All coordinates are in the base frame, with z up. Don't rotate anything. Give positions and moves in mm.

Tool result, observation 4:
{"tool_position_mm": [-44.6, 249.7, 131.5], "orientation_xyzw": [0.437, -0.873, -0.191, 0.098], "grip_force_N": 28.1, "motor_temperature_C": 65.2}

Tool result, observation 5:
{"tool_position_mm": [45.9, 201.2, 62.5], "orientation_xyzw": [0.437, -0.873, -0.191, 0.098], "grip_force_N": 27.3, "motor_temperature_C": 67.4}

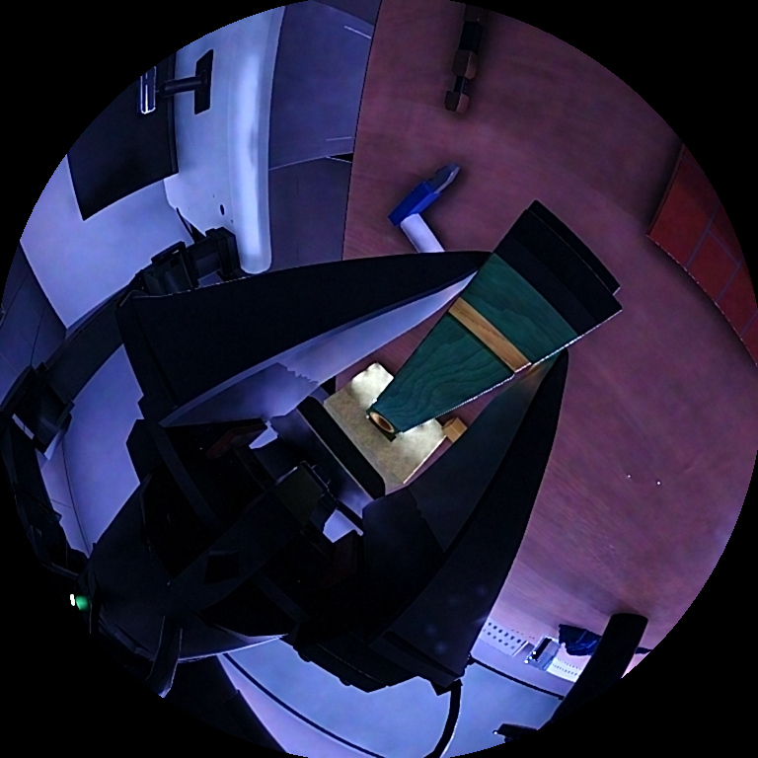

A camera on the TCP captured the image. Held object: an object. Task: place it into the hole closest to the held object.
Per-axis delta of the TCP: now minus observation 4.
[90.5, -48.5, -69.0]

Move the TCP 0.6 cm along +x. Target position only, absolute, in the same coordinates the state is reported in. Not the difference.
[51.9, 201.2, 62.5]
